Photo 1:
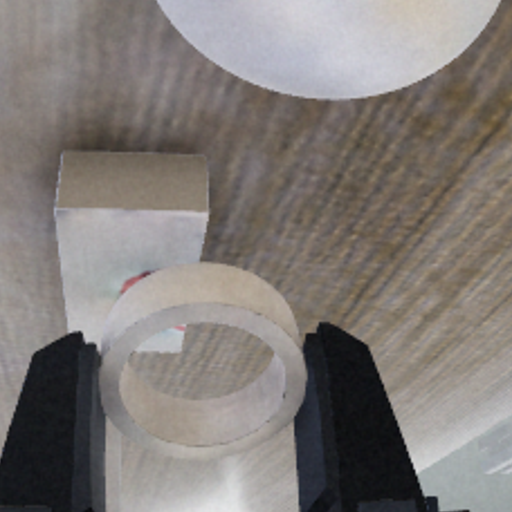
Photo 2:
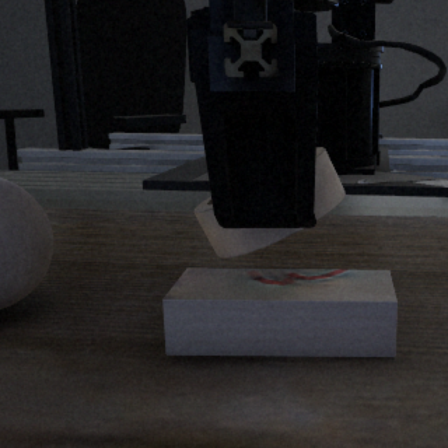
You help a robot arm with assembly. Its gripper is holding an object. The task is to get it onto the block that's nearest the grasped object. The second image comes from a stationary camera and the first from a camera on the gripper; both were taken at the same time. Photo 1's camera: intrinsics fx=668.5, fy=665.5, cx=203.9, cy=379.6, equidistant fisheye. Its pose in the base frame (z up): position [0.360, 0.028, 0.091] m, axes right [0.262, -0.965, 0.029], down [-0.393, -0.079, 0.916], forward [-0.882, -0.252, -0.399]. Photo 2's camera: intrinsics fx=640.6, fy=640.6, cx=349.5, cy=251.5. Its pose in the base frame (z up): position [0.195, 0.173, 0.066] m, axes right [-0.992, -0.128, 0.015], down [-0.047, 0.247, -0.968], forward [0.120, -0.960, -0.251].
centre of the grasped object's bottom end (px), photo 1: [200, 343]
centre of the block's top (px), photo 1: [128, 293]
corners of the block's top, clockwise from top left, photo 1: [52, 208], [210, 213], [181, 353], [70, 350]
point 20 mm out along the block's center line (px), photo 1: [126, 375]
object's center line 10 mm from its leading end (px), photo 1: [202, 374]
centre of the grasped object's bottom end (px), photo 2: [282, 223]
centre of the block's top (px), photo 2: [284, 283]
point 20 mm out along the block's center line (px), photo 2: [283, 211]
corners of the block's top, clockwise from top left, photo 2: [186, 267], [390, 269], [399, 301], [159, 299]
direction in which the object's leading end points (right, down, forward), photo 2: [0.41, 0.87, 0.27]
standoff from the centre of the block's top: 13.2 mm
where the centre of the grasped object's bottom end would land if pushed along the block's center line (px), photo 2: [282, 267]
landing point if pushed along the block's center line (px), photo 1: [198, 291]

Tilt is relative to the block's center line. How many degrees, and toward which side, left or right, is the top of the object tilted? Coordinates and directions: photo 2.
25 degrees, left

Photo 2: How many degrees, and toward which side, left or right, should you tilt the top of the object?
25 degrees, right

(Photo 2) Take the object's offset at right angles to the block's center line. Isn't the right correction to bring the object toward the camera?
Yes

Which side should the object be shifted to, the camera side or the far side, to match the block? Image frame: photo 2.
The camera side, 15.7 mm.

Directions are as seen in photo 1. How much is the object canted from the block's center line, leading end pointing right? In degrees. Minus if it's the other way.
0
